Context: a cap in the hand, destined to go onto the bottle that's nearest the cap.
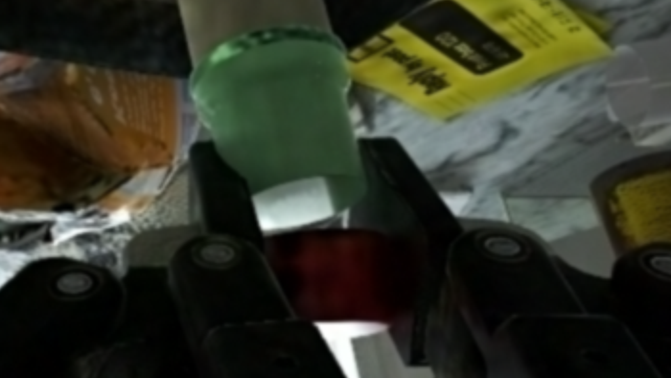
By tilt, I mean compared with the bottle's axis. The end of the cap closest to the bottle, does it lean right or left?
It leans right.
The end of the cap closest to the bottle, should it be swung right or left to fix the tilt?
It should be swung left.
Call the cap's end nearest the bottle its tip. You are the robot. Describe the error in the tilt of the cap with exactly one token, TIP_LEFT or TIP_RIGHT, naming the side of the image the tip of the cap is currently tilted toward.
TIP_RIGHT
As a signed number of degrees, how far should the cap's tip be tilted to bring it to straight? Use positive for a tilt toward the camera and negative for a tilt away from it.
-4°
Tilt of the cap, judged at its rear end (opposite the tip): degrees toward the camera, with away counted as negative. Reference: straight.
-4°
